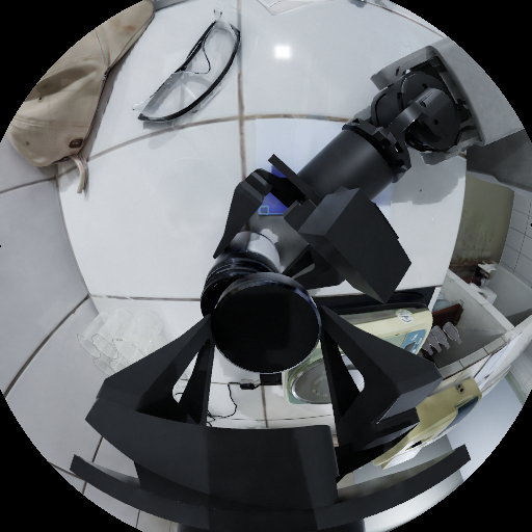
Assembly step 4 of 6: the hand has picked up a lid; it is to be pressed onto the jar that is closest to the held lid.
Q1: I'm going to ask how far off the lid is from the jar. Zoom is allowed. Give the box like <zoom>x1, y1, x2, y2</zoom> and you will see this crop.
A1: <zoom>160, 210, 370, 420</zoom>
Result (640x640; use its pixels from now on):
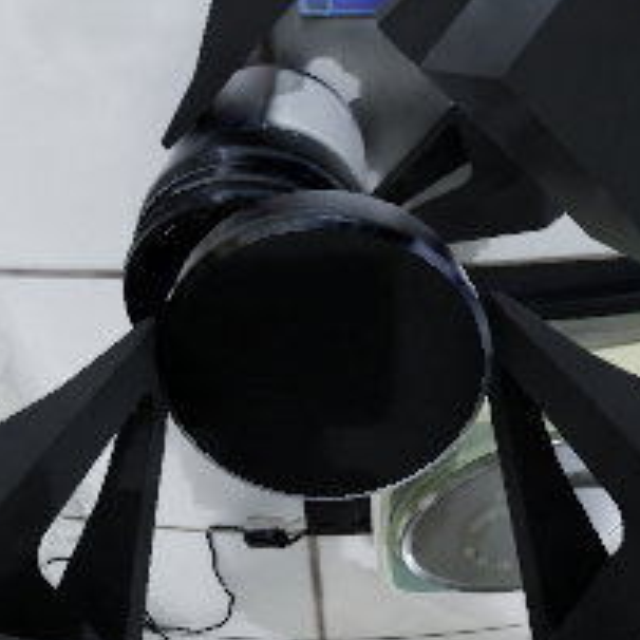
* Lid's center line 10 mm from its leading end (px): [323, 362]
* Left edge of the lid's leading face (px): [170, 320]
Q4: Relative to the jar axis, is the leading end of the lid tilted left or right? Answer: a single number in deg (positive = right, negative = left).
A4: 1
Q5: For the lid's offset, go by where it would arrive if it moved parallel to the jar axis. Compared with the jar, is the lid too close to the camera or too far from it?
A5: Too close
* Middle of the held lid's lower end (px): [323, 337]
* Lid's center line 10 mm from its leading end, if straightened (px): [323, 371]
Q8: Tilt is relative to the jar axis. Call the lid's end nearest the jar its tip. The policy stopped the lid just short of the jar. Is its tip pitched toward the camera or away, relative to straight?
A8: Its tip is pitched away from the camera.
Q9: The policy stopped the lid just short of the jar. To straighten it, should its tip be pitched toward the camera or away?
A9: Its tip should be pitched toward the camera.
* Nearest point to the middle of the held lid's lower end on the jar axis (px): [238, 346]
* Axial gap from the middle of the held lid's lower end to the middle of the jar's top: 11 mm
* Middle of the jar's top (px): [244, 314]
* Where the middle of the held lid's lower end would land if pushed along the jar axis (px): [323, 305]
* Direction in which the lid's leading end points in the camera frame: [0.00, -0.24, 0.97]
